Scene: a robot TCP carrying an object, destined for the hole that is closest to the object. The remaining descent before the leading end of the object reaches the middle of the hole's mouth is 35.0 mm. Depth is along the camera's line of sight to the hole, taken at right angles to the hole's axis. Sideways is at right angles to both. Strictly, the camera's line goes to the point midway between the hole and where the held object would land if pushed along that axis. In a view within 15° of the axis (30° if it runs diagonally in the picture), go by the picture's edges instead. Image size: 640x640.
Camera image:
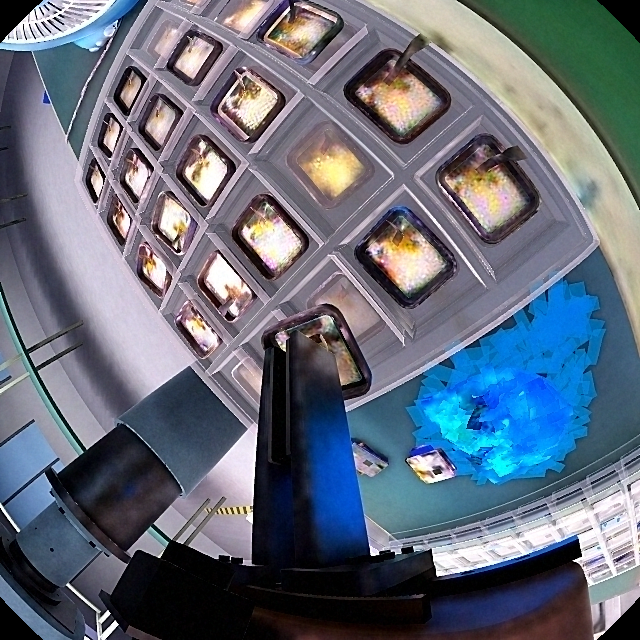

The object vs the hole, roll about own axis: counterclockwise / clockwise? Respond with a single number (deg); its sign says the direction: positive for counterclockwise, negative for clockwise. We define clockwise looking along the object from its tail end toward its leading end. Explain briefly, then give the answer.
Across its leading end, its midline runs from x=296, y=312 to x=340, y=390
Matched to the hole, that would run from x=285, y=320 to x=352, y=385
So it's rolled about 18° clockwise
Answer: -18
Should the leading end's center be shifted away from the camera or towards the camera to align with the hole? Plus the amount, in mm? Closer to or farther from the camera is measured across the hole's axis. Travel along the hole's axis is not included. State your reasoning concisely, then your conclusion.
Leading end at x=319, y=354, hole at x=336, y=325
Gap along the axis ≈ 35.0 mm
Pushed straight in, it lands at x=344, y=324
Its miss has a component of 5.9 px towards the camera
Scale that way ≈ 1.49 px/mm
Offset = 5.9 / 1.49 = 4.0 mm
Answer: Away, 4.0 mm
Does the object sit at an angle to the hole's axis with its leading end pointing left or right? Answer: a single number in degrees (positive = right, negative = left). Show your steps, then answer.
Leading end at x=319, y=354
10 mm back along its center line: x=314, y=366
If it were straight, that would be at x=310, y=365
The difference has a component of 3.4 px right
At about 2.27 px/mm, that's 3.4 / 2.27 = 1.5 mm
Its tail end leans asin(1.5 / 10) = 9° that way, so its leading end points left
Answer: -9
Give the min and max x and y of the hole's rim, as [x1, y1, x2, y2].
[274, 253, 406, 384]
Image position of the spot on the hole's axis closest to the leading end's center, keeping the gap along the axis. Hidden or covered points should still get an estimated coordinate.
x=310, y=355
